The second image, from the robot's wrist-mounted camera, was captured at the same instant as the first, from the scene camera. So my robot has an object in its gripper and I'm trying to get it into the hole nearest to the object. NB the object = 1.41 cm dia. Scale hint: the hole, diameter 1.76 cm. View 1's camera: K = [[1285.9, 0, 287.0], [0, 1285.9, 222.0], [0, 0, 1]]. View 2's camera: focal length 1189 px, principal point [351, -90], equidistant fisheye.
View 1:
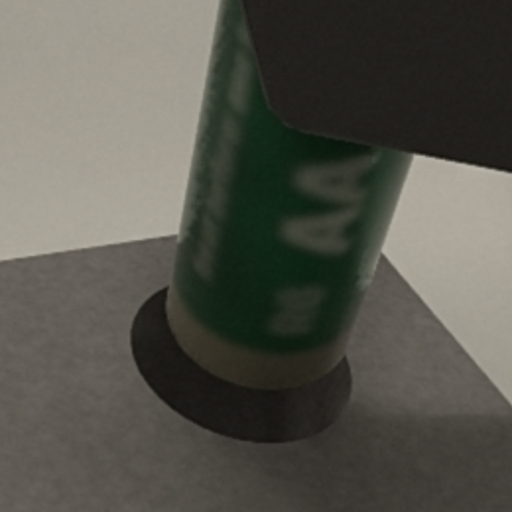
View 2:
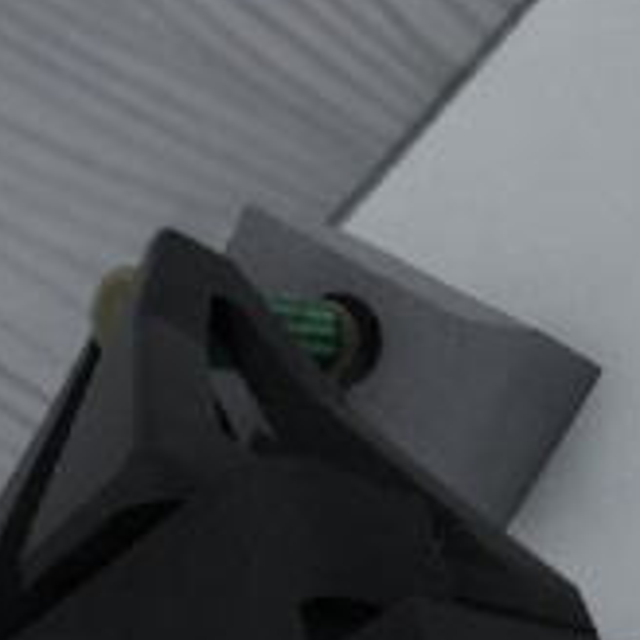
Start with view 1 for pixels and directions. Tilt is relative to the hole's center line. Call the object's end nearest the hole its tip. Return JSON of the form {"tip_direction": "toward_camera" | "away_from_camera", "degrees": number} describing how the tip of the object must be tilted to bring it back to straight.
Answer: {"tip_direction": "toward_camera", "degrees": 9.7}

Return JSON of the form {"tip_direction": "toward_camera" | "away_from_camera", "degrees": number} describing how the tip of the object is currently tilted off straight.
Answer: {"tip_direction": "away_from_camera", "degrees": 9.7}

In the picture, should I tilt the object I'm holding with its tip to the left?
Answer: Yes

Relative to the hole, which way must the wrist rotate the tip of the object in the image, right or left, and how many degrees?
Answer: Left, 4.4 degrees

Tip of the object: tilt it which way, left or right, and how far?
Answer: 4.4° to the left
